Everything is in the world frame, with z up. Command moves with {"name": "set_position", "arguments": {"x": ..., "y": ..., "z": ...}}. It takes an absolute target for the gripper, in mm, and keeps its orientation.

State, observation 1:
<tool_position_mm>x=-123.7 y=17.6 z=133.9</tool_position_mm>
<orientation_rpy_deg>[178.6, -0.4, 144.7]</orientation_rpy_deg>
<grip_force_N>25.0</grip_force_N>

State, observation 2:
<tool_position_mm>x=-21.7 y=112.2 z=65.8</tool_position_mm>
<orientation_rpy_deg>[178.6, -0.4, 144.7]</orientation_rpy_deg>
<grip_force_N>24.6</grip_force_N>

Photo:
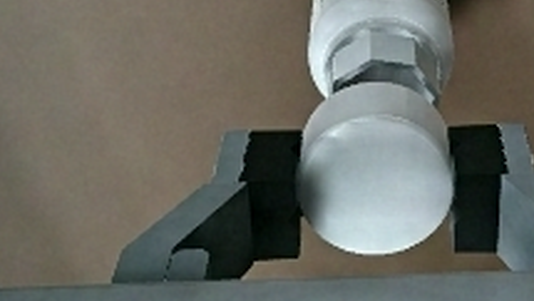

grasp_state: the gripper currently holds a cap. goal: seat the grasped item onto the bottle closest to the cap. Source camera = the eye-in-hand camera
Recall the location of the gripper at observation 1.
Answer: x=-123.7 y=17.6 z=133.9
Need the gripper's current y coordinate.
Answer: 112.2
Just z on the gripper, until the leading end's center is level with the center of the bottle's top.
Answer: {"name": "set_position", "arguments": {"x": -21.7, "y": 112.2, "z": 55.5}}
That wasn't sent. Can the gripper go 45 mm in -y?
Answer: {"name": "set_position", "arguments": {"x": -21.7, "y": 67.2, "z": 65.8}}
